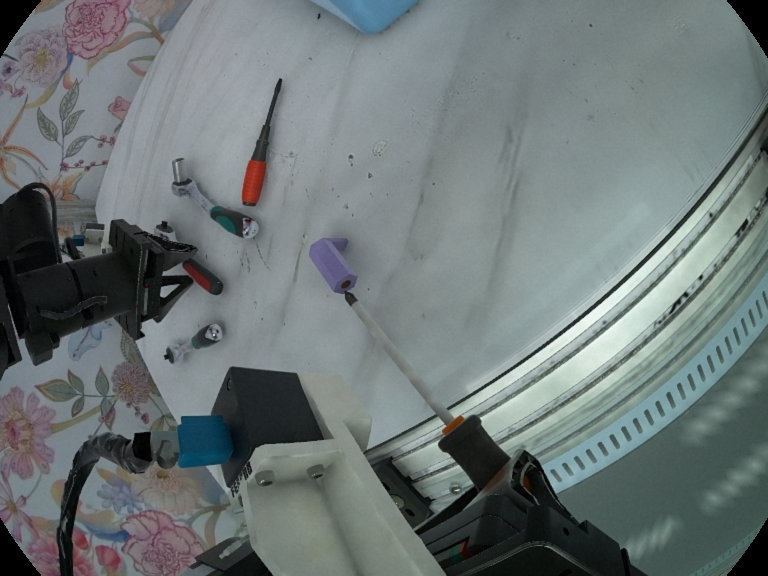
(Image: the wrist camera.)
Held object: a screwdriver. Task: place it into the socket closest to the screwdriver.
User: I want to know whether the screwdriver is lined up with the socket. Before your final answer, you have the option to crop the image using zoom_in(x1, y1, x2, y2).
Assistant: zoom_in(300, 240, 400, 340)
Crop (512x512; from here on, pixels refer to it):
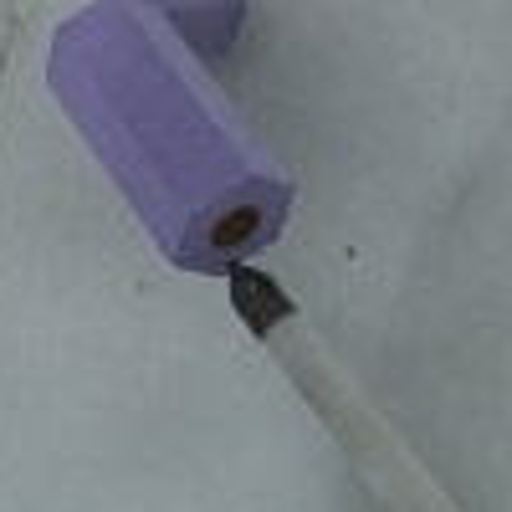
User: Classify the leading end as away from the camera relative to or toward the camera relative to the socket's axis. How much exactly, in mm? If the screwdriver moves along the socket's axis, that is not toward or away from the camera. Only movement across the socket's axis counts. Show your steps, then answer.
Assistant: Leading end at (229, 263), socket at (235, 227)
Gap along the axis ≈ 1.6 mm
Pushed straight in, it lands at (223, 254)
Its miss has a component of 14.5 px away from the camera
Scale that way ≈ 4.46 px/mm
Offset = 14.5 / 4.46 = 3.3 mm
=> Away, 3.3 mm
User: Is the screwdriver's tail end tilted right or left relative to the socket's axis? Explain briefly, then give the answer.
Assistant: Leading end at (229, 263)
30 mm back along its center line: (369, 441)
If it were straight, that would be at (362, 444)
The difference has a component of 7.5 px right
At about 8.8 px/mm, that's 7.5 / 8.8 = 0.9 mm
Its tail end leans asin(0.9 / 30) = 2° that way, so its leading end points left
=> Right
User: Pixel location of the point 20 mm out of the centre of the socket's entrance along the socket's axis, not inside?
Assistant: (322, 345)
